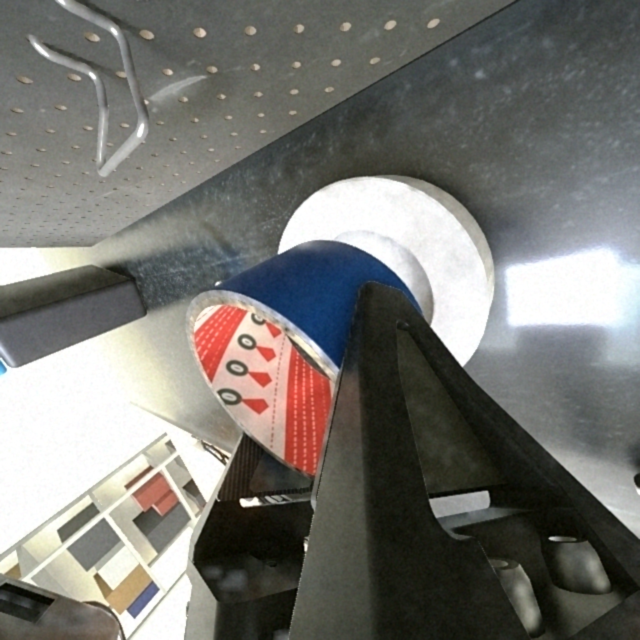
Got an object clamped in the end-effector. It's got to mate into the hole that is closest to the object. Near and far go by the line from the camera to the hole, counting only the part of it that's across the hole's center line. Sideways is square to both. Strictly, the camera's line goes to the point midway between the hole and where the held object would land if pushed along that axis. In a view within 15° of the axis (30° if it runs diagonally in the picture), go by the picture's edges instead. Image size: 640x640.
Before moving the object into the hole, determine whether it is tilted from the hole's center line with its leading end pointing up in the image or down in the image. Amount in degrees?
Up, 3°
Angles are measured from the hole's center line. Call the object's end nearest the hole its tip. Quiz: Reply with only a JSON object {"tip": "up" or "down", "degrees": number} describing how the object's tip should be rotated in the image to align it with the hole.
{"tip": "down", "degrees": 3}
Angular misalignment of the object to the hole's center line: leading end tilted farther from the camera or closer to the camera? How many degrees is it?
Closer, 4°
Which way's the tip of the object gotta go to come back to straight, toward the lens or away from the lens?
Away
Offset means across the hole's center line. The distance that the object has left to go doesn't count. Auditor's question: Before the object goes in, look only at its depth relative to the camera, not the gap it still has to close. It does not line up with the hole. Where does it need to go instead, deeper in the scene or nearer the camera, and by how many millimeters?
Deeper in the scene, 10 mm
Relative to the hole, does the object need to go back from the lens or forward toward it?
Back from the lens, 10 mm.
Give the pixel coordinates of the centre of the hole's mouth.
x=360, y=301
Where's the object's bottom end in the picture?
x=337, y=329
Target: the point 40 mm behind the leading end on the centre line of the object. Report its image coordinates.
x=281, y=384
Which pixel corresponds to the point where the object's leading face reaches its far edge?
x=298, y=360
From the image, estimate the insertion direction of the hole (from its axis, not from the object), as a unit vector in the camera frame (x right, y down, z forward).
[0.55, -0.42, 0.72]
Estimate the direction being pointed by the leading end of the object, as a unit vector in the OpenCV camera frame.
[0.56, -0.49, 0.67]
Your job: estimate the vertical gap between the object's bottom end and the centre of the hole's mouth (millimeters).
42 mm
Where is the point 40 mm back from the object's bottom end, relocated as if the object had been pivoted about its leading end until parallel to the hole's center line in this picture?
x=280, y=378
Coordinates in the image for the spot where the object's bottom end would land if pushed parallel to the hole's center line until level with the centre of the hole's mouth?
x=374, y=296
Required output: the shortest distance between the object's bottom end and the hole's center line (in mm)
10 mm
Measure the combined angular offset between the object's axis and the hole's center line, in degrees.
5°
